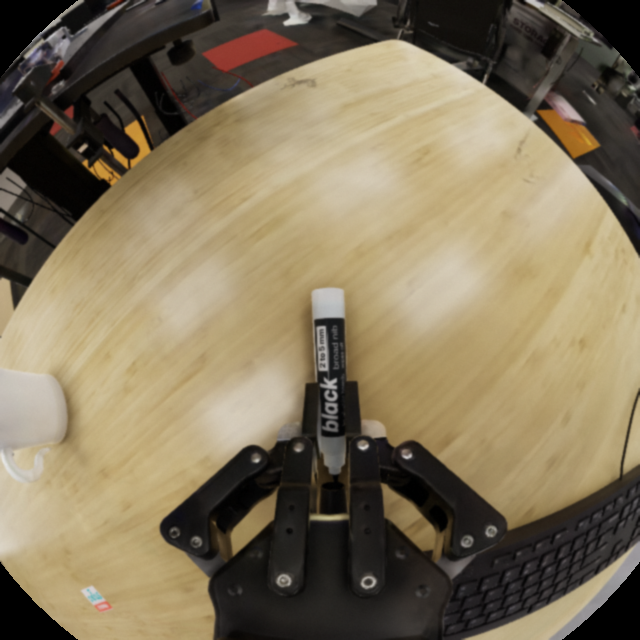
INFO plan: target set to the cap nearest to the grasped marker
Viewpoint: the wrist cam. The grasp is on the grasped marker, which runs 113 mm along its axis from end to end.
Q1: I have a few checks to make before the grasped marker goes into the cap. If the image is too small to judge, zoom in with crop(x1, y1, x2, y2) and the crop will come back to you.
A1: crop(300, 420, 400, 520)
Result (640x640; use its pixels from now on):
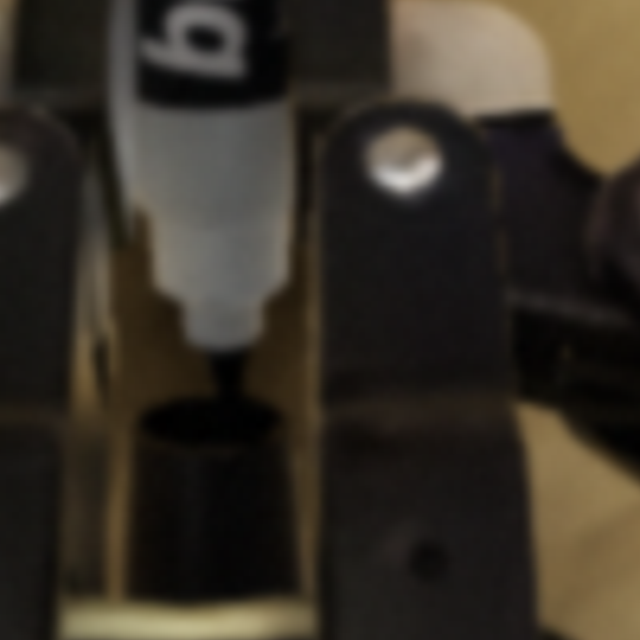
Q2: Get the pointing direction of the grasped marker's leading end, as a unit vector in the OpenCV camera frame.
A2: [0.04, 0.99, -0.11]
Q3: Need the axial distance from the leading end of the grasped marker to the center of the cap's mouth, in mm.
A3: 1.5 mm
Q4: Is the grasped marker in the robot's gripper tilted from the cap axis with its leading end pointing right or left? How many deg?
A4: right, 1°
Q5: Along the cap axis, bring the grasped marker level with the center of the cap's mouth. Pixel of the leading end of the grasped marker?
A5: [226, 414]
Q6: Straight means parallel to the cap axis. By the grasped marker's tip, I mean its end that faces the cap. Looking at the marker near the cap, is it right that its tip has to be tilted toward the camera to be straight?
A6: Yes
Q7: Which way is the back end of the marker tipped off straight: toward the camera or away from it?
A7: The back end is tipped toward the camera.
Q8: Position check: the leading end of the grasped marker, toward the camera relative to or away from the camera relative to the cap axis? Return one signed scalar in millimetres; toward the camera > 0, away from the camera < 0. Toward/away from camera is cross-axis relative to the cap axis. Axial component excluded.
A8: -1.6
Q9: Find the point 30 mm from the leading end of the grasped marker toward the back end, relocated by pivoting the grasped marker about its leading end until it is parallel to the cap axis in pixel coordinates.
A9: [219, 99]
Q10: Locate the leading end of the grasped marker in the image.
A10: [226, 400]
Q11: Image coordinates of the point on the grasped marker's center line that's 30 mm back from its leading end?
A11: [217, 106]
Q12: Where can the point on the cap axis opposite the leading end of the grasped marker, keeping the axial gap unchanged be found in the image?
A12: [210, 407]
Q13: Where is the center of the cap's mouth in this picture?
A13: [210, 421]
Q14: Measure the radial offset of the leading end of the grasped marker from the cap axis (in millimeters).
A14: 2.2 mm
